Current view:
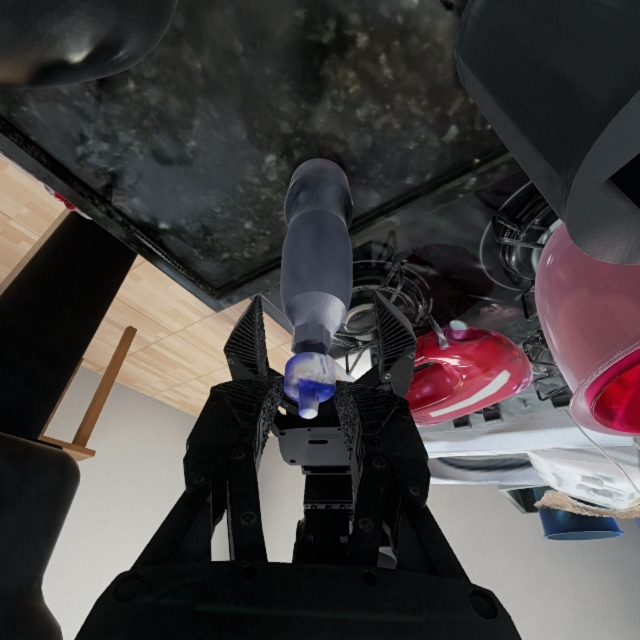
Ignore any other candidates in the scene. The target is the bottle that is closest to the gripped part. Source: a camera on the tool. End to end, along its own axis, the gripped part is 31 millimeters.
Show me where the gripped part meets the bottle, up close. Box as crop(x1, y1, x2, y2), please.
crop(260, 300, 400, 440)
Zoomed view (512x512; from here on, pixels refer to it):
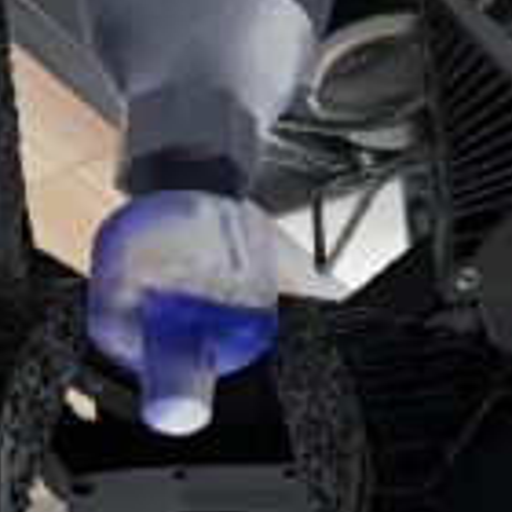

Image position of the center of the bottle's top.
(185, 181)

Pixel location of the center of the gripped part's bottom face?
(184, 250)

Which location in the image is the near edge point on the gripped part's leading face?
(186, 187)

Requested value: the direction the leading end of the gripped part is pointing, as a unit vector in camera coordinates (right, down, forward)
[0.02, -0.66, 0.75]

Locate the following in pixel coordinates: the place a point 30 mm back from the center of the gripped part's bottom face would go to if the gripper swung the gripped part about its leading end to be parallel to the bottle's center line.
(177, 426)

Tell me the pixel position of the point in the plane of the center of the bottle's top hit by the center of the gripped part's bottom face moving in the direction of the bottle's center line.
(186, 183)

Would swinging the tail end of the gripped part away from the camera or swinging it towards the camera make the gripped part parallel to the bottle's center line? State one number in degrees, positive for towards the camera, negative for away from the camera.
-9

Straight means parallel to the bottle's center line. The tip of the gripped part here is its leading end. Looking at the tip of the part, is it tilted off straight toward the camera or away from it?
Away
